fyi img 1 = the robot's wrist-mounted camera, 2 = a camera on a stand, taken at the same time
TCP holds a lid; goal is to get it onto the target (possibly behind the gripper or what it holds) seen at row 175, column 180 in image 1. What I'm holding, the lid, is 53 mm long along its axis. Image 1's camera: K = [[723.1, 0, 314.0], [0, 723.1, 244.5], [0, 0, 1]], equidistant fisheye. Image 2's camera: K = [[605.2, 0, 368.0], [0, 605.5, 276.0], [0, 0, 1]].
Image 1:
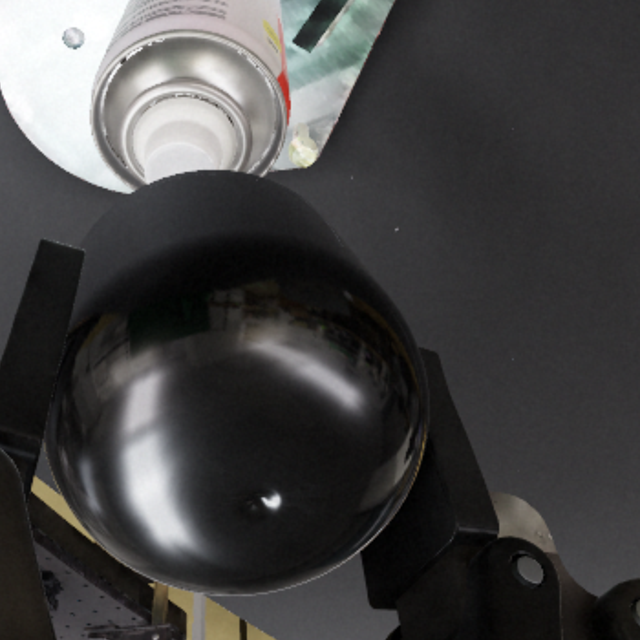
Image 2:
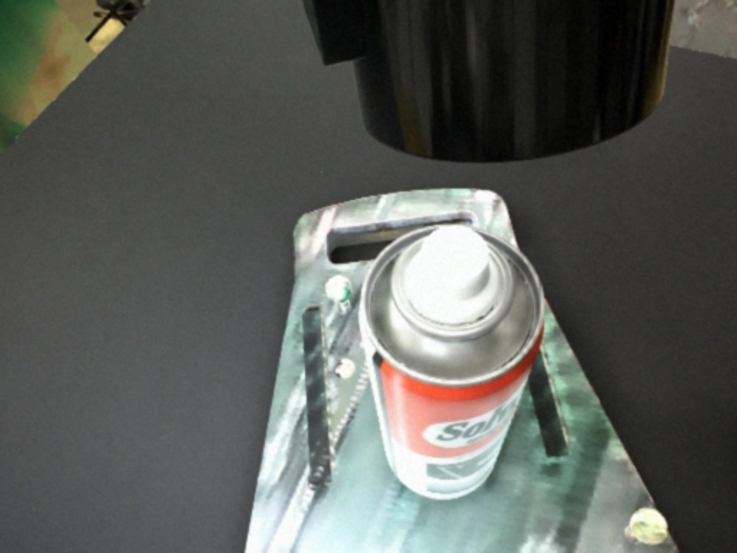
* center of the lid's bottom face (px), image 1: (211, 316)
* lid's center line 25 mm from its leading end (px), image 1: (229, 385)
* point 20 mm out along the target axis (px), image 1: (173, 229)
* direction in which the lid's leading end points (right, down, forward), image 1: [-0.23, -0.31, 0.92]
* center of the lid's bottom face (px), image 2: (503, 93)
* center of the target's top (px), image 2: (455, 251)
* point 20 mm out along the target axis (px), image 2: (459, 199)
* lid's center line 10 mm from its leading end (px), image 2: (502, 37)
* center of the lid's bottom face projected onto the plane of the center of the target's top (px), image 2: (483, 234)
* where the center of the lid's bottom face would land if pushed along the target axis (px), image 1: (218, 177)
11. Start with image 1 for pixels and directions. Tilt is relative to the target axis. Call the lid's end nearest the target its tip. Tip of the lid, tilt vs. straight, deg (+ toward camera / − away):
-21°
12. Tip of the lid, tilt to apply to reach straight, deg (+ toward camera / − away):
21°
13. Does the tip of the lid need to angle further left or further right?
Further right
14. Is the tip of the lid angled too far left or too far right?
Too far left
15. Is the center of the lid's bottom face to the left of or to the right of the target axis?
right
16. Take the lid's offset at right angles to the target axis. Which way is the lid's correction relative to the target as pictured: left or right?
Left
